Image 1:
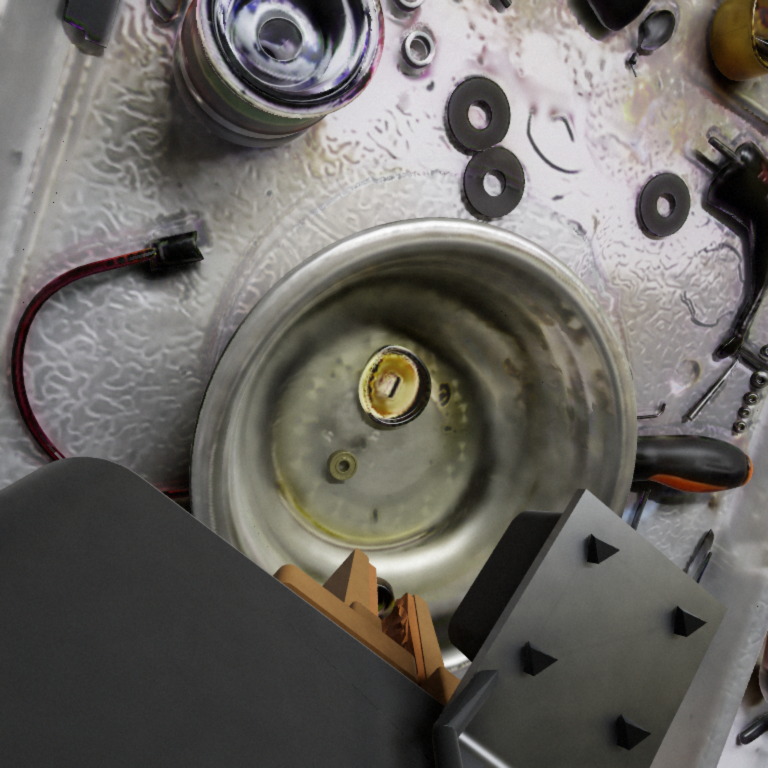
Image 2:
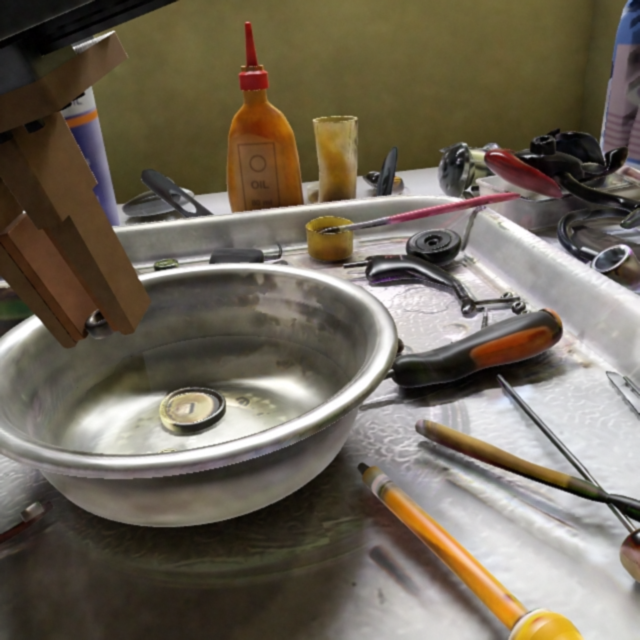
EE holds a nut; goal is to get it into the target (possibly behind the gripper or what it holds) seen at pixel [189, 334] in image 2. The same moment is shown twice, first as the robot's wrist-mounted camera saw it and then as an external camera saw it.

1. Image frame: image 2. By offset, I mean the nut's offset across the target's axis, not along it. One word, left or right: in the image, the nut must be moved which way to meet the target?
right
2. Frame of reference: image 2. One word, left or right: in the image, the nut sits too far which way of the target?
left
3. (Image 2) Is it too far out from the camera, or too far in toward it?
Too far in toward the camera, 29.3 mm.
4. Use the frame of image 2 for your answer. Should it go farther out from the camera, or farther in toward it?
Farther out from the camera, 29.3 mm.
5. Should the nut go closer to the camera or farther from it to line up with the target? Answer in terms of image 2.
Farther
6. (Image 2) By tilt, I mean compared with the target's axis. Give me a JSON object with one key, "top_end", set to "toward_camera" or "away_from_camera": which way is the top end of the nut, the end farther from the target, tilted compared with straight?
{"top_end": "toward_camera"}
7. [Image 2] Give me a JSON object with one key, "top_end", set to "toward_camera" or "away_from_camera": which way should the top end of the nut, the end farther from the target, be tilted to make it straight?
{"top_end": "away_from_camera"}
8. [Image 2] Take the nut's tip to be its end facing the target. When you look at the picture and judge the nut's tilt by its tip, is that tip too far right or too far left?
The tip is too far right.
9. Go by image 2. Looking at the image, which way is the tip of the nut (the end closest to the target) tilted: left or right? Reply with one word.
right
